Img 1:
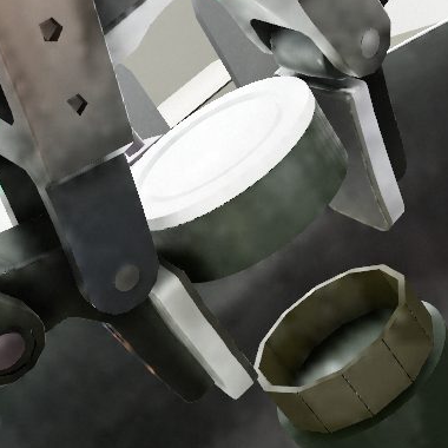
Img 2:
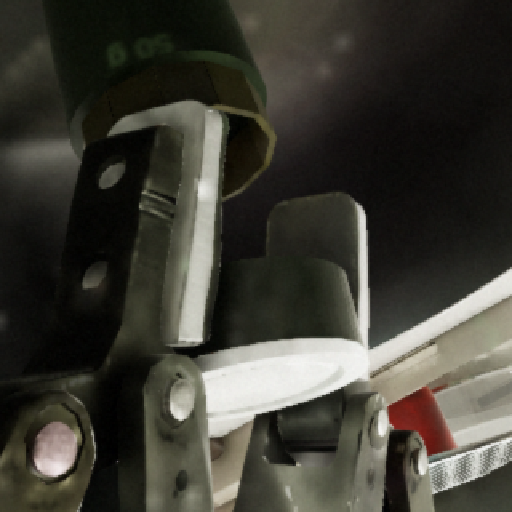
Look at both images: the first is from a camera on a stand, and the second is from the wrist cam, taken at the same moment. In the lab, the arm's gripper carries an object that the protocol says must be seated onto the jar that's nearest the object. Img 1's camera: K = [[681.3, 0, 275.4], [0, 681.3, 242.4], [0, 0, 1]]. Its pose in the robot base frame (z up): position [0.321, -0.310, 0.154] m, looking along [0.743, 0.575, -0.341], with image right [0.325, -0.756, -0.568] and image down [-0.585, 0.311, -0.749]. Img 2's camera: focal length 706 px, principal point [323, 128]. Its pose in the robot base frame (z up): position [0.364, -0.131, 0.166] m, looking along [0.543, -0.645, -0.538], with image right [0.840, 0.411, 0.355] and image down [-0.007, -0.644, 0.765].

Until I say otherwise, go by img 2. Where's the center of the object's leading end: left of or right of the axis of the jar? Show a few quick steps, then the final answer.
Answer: Leading end at [235, 305], jar at [188, 167]
Gap along the axis ≈ 28.8 mm
Pushed straight on, it lands at [193, 173]
Its miss has a component of 3.2 px right
Scale that way ≈ 5.25 px/mm
Offset = 3.2 / 5.25 = 0.6 mm
Answer: Right

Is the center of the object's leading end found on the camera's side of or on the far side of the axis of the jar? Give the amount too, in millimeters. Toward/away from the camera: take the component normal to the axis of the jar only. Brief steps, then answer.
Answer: Img 2: leading end at [235, 305], jar at [188, 167]
Img 1: leading end at [252, 206], jar at [326, 324]
Let g be the gap along the axis, d the offset away from img 2's camera, and s the offset to the right in img 2
s ≈ 0.6 mm
In img 2 it looks 25.4 mm out along the axis: 0.83 g + 0.55 d = 25.4
In img 1 it looks 2.5 mm across the axis (right is positive): 0.98 d + 0.2 s = 2.5
Solving: g = 29.0 mm, d = 2.4 mm
Answer: 2.4 mm to the far side

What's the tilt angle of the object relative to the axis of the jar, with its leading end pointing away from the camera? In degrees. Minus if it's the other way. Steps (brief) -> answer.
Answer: Leading end at [235, 305]
10 mm back along its center line: [245, 363]
If it were straight, that would be at [253, 360]
The difference has a component of 0.9 px away from the camera
At about 1.9 px/mm, that's 0.9 / 1.9 = 0.5 mm
Its tail end leans asin(0.5 / 10) = 3° that way, so its leading end points towards the camera
Answer: -3

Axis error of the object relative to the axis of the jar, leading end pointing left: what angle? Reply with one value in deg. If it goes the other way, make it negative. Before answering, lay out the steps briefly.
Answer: Leading end at [235, 305]
10 mm back along its center line: [245, 363]
If it were straight, that would be at [253, 360]
The difference has a component of 8.0 px left
At about 6.15 px/mm, that's 8.0 / 6.15 = 1.3 mm
Its tail end leans asin(1.3 / 10) = 7° that way, so its leading end points right
Answer: -7
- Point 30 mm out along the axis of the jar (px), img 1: [238, 209]
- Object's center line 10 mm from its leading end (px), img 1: [223, 164]
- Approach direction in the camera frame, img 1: [0.57, 0.75, 0.34]
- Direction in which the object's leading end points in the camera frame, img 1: [0.52, 0.72, 0.47]
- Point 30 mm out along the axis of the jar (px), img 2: [232, 308]
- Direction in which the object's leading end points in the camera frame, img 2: [-0.23, -0.82, 0.52]
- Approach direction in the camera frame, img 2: [-0.35, -0.76, 0.54]
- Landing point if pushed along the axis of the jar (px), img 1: [336, 316]

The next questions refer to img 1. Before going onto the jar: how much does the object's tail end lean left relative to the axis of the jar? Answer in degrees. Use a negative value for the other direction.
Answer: -1

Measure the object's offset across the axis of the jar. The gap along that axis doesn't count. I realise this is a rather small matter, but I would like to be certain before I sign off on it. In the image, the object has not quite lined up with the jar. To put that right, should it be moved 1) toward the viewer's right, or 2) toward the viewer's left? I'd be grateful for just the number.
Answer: 2

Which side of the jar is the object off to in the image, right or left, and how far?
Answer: Right, 2.5 mm
